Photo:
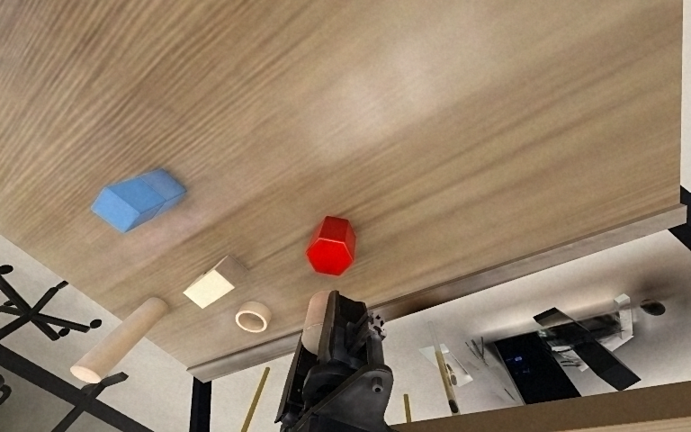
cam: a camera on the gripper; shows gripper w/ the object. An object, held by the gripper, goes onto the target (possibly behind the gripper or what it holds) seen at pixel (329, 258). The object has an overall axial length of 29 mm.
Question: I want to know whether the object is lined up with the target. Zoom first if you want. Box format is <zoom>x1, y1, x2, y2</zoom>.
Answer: <zoom>270, 200, 390, 320</zoom>
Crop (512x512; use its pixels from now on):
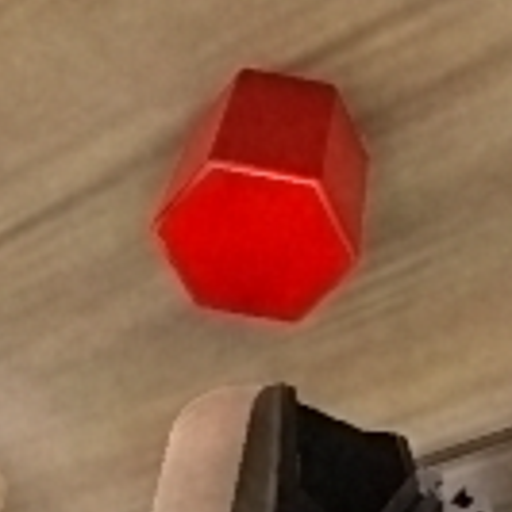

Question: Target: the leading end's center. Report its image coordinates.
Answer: [253, 446]

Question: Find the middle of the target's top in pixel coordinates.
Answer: [254, 248]

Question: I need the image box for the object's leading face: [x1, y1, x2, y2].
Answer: [170, 381, 336, 507]

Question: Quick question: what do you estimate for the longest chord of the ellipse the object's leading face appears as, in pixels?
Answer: 167 px

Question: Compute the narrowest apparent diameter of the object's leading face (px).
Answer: 126 px

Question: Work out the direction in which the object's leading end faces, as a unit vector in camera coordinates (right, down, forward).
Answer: [0.03, -0.40, 0.92]

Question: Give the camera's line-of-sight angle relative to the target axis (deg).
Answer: 39°

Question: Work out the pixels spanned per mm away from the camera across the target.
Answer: 4.0

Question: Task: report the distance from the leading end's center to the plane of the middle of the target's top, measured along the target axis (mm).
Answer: 36.2 mm

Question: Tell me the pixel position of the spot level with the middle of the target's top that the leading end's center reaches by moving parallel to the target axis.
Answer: [281, 306]

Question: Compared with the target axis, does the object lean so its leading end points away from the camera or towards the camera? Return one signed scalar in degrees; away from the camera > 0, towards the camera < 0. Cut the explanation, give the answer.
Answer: +4

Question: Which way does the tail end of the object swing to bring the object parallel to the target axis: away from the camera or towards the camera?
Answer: away

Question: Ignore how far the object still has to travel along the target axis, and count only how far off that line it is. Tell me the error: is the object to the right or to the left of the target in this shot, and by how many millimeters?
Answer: To the right, 8.0 millimeters

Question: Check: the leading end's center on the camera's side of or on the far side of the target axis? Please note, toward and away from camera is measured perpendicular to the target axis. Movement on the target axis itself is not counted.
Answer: far side

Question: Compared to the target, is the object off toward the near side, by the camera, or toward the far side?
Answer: Toward the far side, 13.1 mm.
